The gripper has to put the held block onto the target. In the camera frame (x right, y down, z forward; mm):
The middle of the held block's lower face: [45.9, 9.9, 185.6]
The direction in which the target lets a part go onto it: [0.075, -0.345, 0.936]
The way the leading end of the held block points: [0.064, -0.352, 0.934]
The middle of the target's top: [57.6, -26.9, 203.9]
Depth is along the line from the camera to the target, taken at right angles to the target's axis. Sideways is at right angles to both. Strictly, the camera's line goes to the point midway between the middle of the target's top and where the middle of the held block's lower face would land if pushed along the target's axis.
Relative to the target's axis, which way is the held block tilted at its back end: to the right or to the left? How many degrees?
0°
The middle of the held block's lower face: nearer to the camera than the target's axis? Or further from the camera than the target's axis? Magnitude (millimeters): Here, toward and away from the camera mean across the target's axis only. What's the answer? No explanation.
18.7 mm further
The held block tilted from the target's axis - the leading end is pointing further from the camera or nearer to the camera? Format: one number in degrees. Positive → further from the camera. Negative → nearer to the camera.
-1
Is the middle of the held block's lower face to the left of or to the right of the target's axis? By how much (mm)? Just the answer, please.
23.0 mm left
